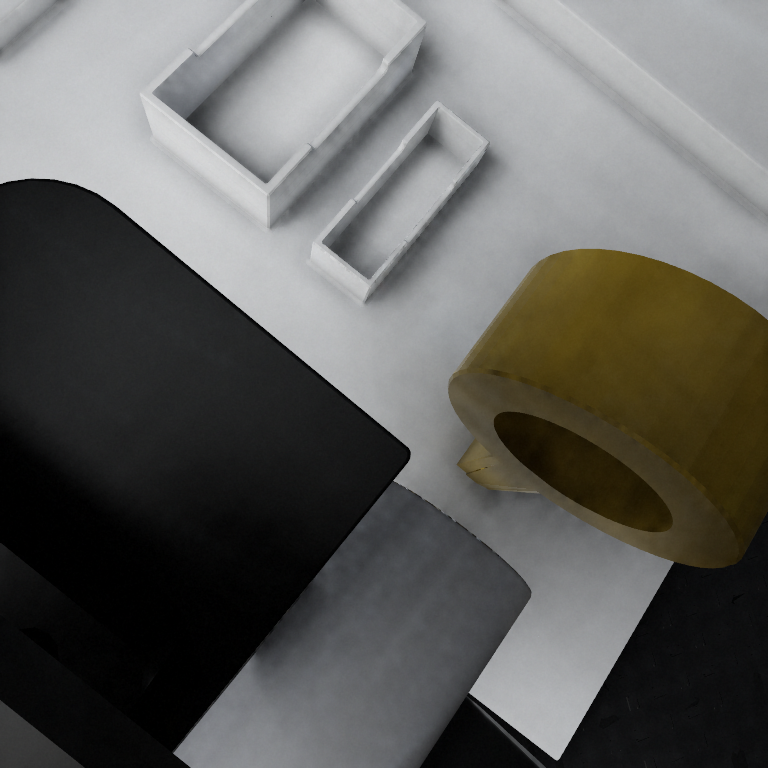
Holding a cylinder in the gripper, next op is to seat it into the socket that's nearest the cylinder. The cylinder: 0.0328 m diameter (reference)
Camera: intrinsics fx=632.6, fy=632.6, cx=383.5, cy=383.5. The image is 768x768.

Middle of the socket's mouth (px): (576, 472)
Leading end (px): (452, 531)
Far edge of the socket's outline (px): (558, 491)
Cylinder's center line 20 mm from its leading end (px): (382, 630)
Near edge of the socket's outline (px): (600, 447)
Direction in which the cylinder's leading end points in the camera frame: [0.60, -0.76, 0.24]
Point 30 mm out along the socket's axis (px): (480, 620)
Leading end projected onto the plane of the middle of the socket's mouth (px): (517, 436)
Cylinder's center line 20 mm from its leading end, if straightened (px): (383, 631)

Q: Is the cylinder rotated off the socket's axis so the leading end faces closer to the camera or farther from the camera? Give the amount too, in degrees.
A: 0.3° farther

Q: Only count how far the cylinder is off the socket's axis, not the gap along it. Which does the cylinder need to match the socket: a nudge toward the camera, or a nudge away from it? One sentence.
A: It needs a nudge toward the camera.

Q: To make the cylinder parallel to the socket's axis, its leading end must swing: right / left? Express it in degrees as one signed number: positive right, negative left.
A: -0.8

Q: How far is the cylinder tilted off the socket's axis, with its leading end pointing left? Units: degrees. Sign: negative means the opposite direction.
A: -0.8

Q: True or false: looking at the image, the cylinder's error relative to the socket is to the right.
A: False
